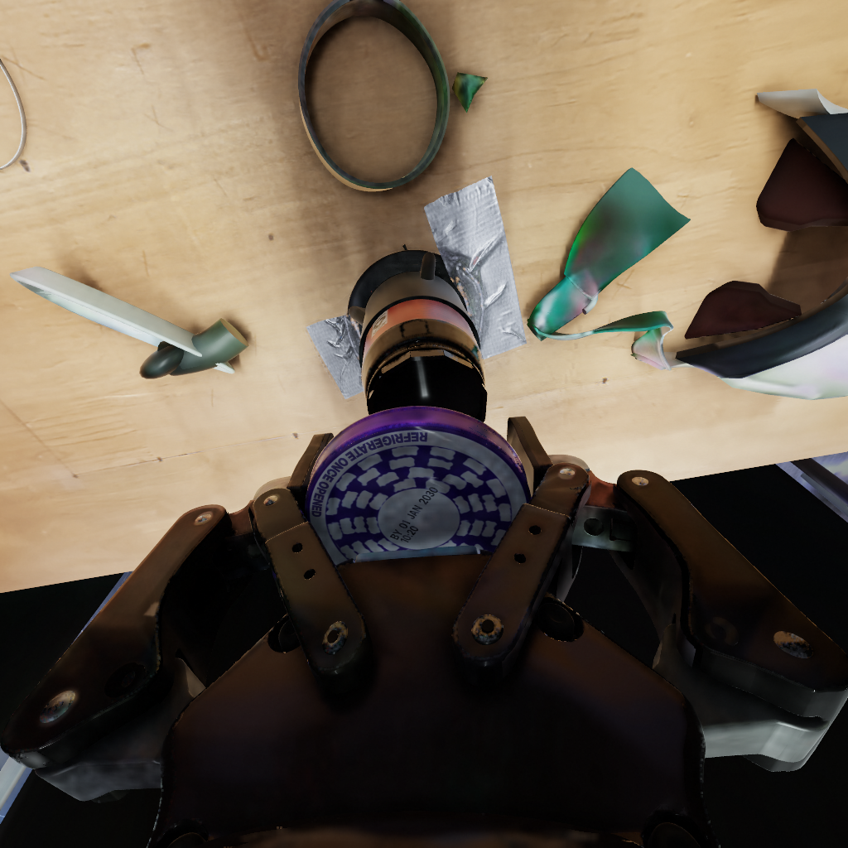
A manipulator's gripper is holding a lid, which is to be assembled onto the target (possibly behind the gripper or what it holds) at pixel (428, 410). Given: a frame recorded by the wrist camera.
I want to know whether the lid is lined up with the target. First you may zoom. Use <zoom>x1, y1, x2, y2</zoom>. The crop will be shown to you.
<zoom>170, 110, 680, 620</zoom>
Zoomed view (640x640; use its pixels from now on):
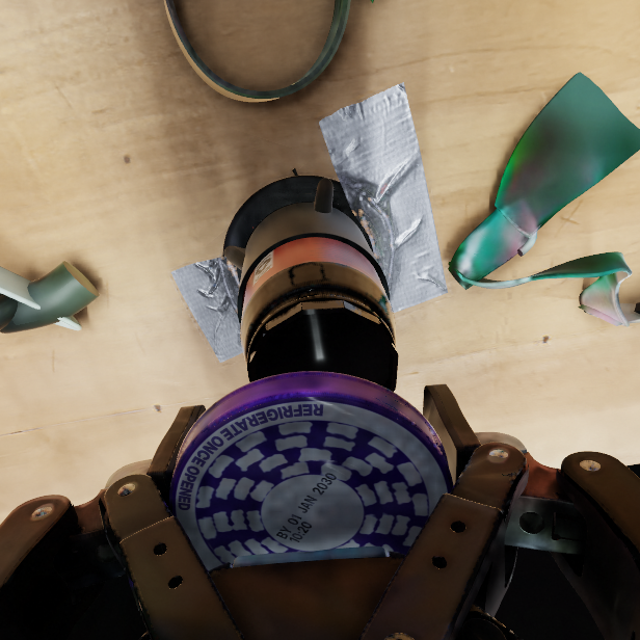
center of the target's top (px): (325, 376)

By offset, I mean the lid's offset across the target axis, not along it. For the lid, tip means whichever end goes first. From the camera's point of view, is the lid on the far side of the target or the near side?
The near side

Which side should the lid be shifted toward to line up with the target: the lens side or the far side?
the far side
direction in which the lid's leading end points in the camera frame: [-0.01, -0.48, 0.88]
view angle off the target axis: 32°
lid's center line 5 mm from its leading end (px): (312, 505)
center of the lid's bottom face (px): (312, 491)
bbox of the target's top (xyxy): [250, 307, 397, 434]

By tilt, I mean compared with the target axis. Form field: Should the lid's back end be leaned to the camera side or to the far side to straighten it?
The back end should be leaned 6° to the far side.

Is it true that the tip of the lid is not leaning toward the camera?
Yes
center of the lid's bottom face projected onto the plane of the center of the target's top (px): (302, 348)
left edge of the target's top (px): (250, 385)
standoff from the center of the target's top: 74.3 mm
